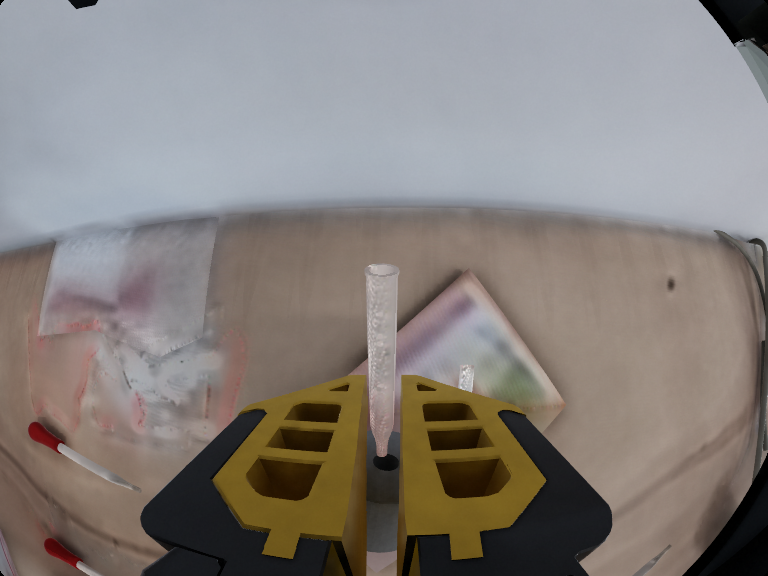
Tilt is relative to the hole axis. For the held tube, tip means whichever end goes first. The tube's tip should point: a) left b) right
a

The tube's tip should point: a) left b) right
a

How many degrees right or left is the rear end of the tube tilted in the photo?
5° left.

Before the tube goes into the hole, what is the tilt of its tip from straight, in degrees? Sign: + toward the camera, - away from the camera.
-14°

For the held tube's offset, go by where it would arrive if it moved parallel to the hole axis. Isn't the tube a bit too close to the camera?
No

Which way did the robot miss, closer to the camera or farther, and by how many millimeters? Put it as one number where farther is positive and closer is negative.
+1.4 mm

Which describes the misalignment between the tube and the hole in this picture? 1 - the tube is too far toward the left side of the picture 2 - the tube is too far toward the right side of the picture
1

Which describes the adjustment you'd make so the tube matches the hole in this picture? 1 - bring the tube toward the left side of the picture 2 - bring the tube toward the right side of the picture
2
